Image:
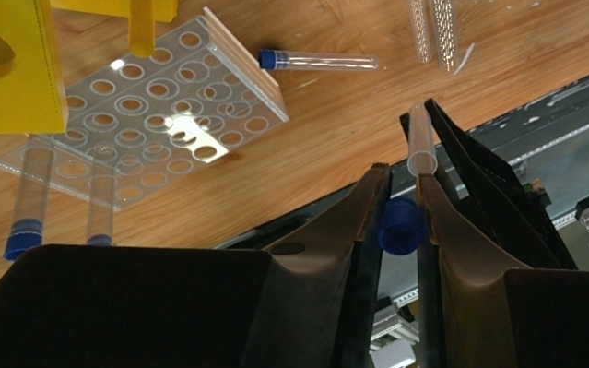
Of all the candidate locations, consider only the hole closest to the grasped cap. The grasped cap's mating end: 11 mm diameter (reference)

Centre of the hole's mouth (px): [422, 164]
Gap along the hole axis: 30.3 mm
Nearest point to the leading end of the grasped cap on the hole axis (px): [424, 203]

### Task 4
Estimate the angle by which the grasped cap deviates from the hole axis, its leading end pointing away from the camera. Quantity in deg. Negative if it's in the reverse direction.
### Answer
-2
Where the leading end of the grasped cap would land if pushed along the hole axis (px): [403, 167]
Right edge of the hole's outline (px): [436, 164]

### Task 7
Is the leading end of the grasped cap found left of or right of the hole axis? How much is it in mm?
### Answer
7.7 mm left

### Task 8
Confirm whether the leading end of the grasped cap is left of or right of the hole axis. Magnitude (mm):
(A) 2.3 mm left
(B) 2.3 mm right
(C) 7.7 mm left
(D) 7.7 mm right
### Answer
C
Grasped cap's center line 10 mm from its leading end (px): [400, 225]
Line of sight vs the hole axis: 26°
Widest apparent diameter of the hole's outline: 28 px
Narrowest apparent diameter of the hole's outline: 25 px
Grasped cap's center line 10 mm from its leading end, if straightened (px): [400, 224]
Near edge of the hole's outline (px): [422, 151]
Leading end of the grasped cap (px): [401, 207]
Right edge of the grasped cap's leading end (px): [417, 207]

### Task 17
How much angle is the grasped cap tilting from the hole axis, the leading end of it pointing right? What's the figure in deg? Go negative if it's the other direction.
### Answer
1

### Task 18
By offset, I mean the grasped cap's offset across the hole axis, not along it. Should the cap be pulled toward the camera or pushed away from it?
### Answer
pulled

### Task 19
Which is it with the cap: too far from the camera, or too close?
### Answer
Too far from the camera, 1.4 mm.
